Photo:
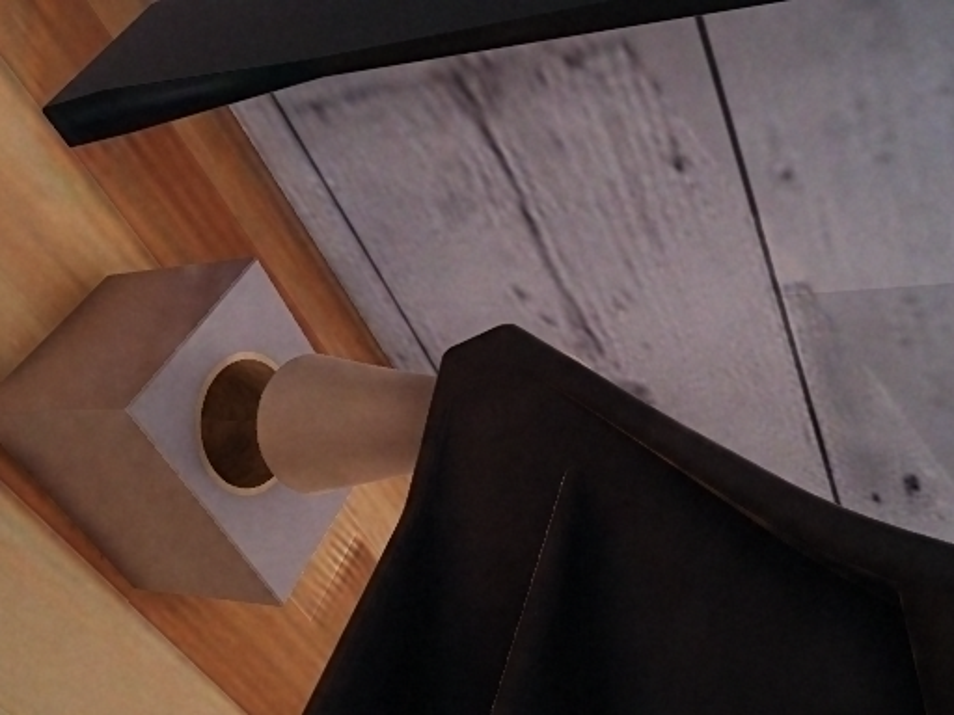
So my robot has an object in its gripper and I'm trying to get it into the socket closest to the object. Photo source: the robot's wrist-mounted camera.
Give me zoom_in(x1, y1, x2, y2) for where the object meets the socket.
zoom_in(40, 180, 530, 670)
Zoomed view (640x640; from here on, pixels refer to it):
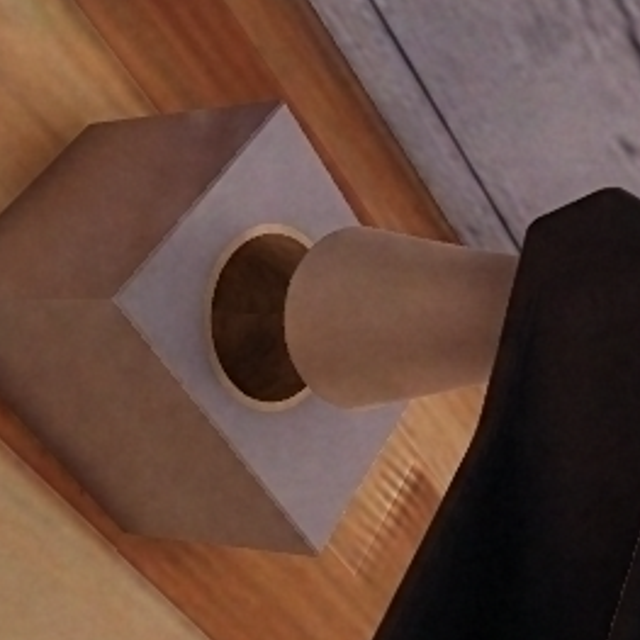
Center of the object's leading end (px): (357, 317)
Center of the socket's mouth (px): (275, 317)
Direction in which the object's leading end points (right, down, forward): [-0.75, 0.05, 0.66]
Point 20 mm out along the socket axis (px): (380, 316)
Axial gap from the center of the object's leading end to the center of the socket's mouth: 23.2 mm
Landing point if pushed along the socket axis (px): (232, 318)

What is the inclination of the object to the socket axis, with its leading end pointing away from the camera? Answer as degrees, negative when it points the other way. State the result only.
10

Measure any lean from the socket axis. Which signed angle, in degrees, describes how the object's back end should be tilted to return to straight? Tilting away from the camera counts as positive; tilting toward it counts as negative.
+10°

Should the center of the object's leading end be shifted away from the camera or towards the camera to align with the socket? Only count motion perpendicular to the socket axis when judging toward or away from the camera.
Away

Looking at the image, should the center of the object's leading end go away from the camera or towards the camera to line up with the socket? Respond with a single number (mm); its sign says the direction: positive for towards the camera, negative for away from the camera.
-8.4

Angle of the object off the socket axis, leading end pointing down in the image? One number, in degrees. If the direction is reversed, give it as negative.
0
